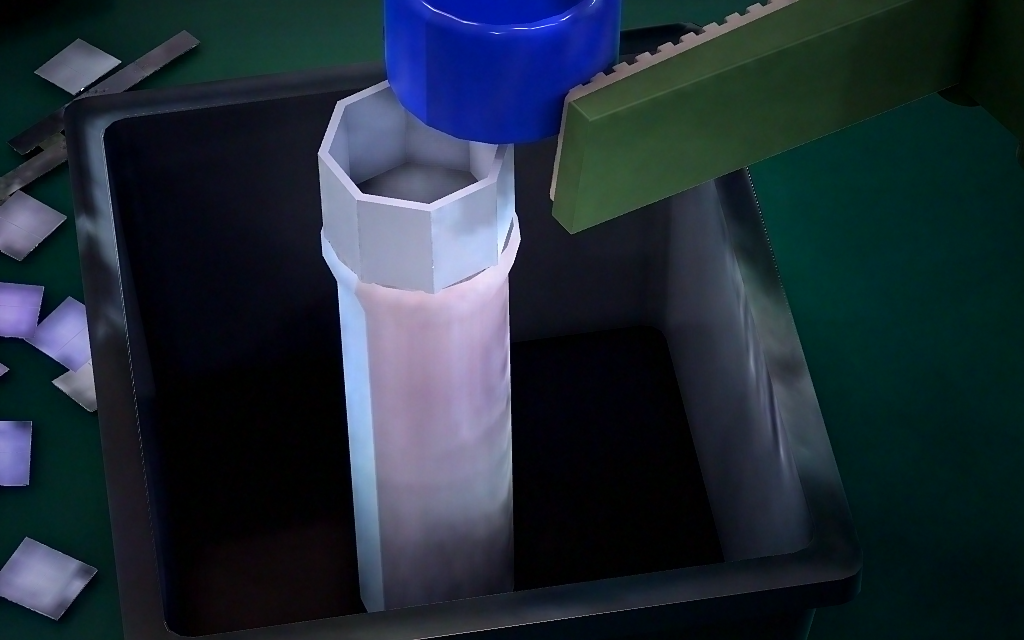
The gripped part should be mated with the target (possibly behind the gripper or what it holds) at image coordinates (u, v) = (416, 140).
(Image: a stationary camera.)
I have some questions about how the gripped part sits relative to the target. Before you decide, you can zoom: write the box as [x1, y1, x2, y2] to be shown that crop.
[130, 0, 720, 590]
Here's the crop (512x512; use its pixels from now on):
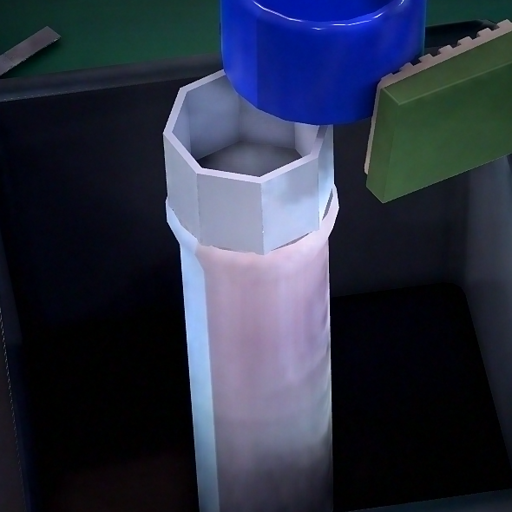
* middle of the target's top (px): (248, 122)
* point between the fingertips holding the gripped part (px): (318, 63)
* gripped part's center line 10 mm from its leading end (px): (323, 10)
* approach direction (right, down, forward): [0.01, 0.67, 0.74]
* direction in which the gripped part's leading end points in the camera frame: [-0.01, 0.67, 0.74]
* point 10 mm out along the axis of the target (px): (246, 79)
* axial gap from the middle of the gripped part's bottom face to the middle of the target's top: 7.8 mm
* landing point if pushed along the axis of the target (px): (323, 86)
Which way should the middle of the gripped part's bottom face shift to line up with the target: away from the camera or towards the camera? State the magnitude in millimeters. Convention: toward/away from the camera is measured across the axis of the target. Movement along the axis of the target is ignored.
towards, 8.0 mm
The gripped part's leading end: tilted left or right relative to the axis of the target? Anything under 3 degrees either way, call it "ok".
ok
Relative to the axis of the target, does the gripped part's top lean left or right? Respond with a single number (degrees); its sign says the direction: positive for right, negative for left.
1
